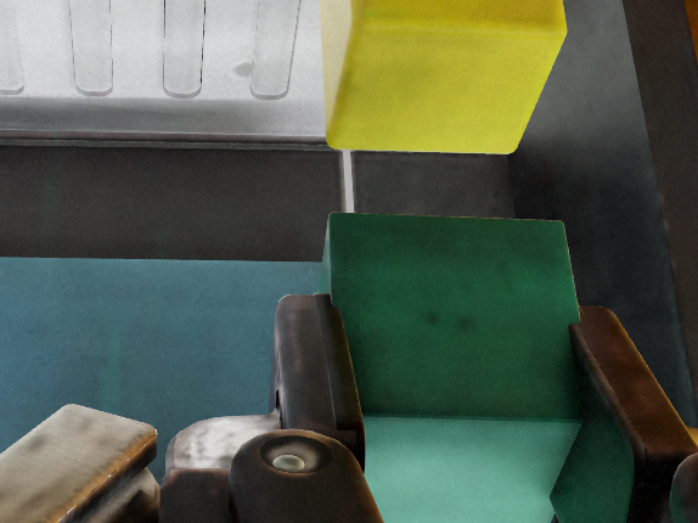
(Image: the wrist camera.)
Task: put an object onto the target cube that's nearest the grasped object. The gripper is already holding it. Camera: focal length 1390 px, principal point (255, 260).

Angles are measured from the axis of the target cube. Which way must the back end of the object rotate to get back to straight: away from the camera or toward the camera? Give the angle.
Away from the camera, 10°
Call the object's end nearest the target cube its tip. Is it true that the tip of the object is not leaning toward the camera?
Yes
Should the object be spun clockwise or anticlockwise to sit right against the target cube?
clockwise
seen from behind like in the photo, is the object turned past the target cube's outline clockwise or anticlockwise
anticlockwise
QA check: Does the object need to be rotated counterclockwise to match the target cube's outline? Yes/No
No
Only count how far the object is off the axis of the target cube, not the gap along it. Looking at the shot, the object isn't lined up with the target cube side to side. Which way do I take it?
Right
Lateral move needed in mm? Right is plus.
4.0 mm
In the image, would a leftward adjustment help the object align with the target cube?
No
